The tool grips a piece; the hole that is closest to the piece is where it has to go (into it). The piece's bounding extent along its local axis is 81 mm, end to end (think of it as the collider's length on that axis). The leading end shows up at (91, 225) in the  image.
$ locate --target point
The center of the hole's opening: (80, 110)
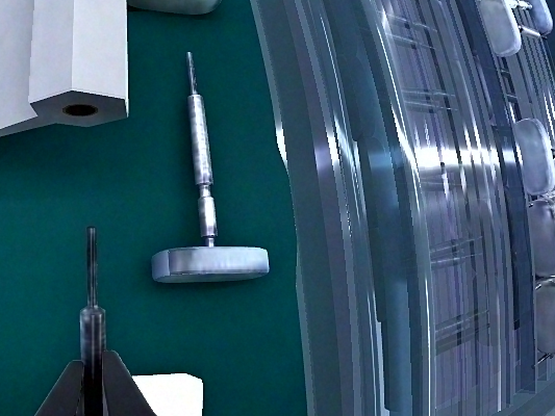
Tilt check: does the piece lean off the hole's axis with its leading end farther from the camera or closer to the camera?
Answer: closer
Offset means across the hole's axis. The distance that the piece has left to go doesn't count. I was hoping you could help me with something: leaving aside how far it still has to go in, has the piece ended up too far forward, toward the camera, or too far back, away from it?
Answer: back
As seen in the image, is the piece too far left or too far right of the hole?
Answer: Too far right
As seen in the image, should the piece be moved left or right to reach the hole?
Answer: Left
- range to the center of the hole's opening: 10.8 cm
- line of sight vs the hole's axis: 69°
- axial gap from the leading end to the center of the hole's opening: 25.2 mm
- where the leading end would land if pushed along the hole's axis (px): (91, 114)
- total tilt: 13°
